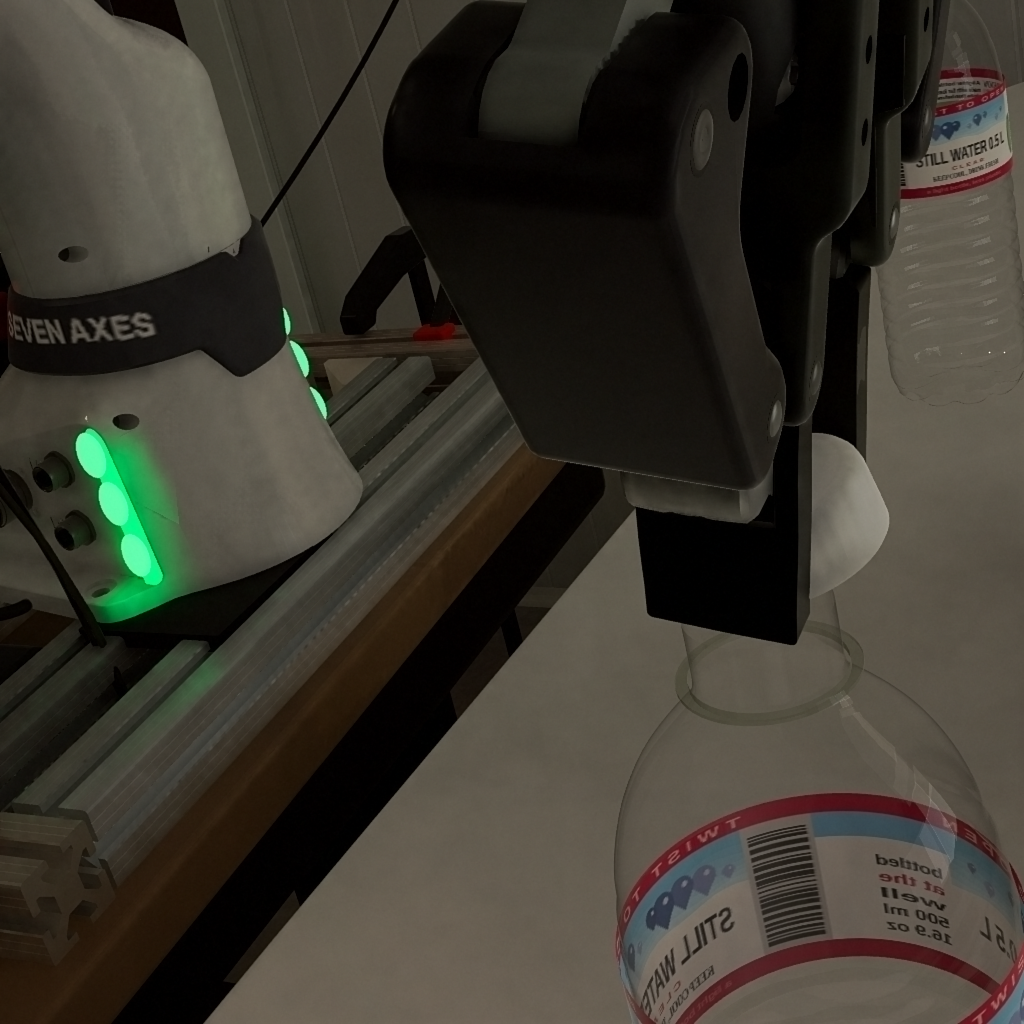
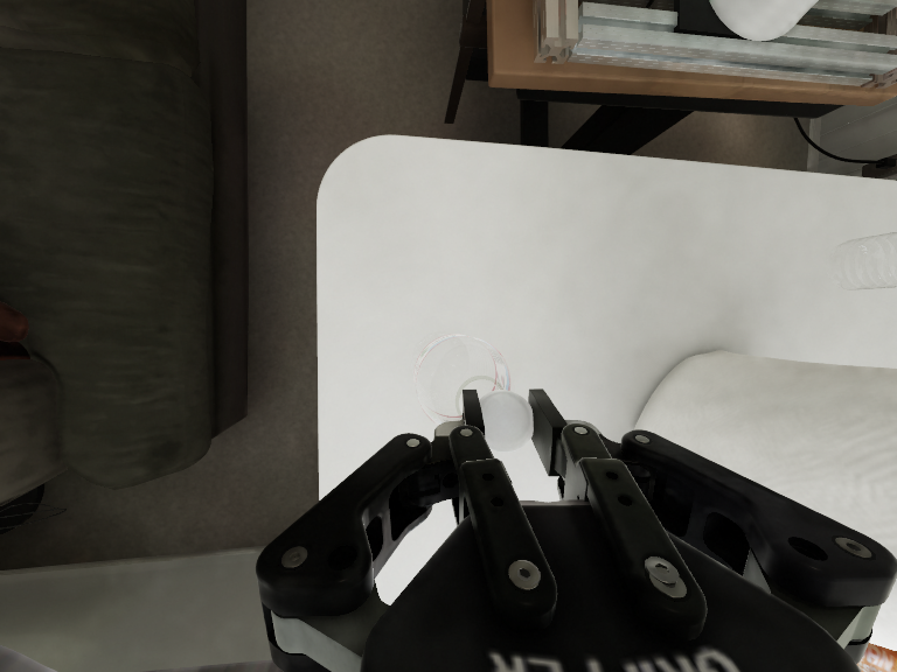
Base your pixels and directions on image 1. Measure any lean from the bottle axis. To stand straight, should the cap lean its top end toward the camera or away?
away
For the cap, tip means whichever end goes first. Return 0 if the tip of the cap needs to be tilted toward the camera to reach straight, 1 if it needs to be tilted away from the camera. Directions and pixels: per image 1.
0
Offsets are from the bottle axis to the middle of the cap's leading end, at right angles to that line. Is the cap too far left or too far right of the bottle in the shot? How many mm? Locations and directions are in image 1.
Right, 7 mm
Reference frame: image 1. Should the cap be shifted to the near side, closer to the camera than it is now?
Yes
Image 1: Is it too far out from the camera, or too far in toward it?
Too far out from the camera, 4 mm.
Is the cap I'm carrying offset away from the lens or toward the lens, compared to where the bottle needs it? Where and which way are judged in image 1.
It's offset away from the lens.
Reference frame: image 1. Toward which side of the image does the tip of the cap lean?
Right
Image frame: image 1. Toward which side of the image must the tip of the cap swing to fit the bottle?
Left
